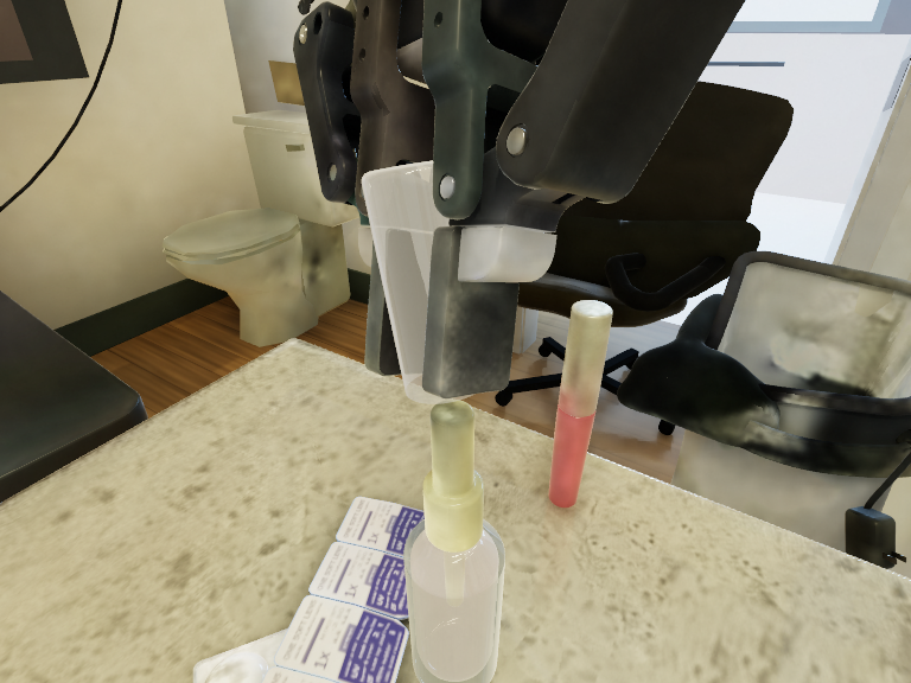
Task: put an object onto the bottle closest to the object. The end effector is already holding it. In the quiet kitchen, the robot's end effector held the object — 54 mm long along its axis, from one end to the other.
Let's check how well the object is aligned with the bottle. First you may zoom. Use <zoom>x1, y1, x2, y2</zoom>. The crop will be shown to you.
<zoom>290, 200, 580, 490</zoom>
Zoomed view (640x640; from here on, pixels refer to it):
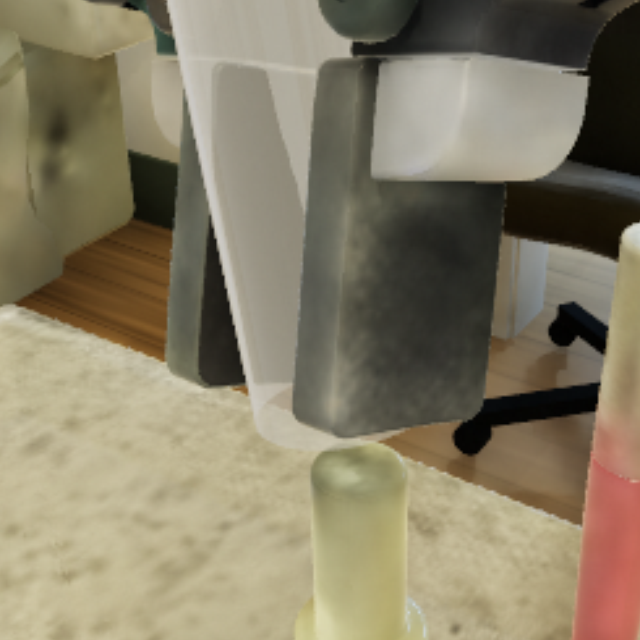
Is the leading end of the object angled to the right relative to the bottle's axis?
Yes
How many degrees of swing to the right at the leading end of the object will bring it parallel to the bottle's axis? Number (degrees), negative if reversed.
-8
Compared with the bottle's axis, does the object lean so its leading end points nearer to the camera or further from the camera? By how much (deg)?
Nearer, 10 degrees
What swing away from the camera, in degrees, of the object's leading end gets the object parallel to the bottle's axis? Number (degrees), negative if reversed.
+10
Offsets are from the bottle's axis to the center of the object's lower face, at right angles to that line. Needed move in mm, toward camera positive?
-1 mm
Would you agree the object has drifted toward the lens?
Yes
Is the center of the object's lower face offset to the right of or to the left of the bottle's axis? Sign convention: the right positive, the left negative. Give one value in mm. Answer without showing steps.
-2
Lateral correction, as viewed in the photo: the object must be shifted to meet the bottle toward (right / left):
Right
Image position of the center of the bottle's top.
(358, 466)
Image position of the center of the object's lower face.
(344, 407)
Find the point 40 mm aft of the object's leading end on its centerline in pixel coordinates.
(284, 64)
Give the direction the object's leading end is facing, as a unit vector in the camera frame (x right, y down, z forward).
[0.15, 0.92, 0.35]
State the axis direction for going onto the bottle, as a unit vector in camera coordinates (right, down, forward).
[0.00, 0.86, 0.52]
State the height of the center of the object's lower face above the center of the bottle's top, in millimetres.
10 mm
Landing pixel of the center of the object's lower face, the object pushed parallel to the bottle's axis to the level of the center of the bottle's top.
(345, 471)
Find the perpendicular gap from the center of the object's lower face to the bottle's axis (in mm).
2 mm
